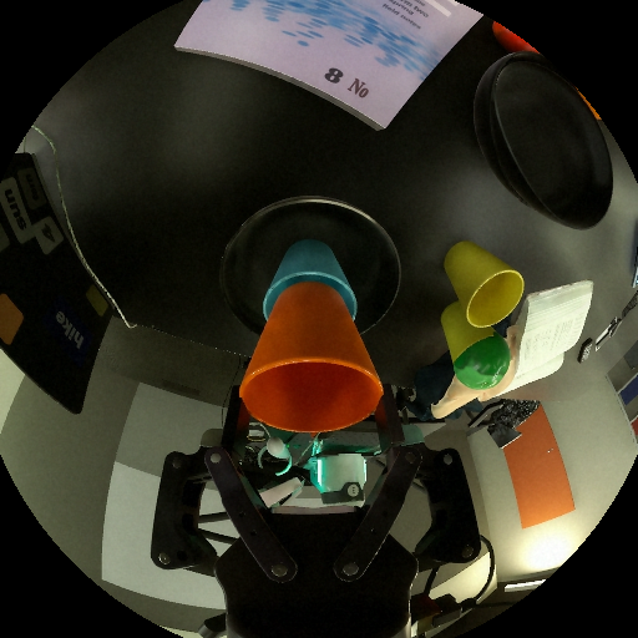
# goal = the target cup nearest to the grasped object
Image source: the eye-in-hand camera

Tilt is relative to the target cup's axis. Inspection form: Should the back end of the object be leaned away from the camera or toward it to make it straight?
The back end should be leaned 4.2° away from the camera.
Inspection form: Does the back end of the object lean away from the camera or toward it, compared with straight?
The back end leans 4.2° toward the camera.
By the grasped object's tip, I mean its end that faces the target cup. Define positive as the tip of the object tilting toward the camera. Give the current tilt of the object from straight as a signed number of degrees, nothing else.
-4.2
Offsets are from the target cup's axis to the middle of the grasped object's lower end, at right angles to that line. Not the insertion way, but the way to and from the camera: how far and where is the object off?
7.6 mm too close to the camera
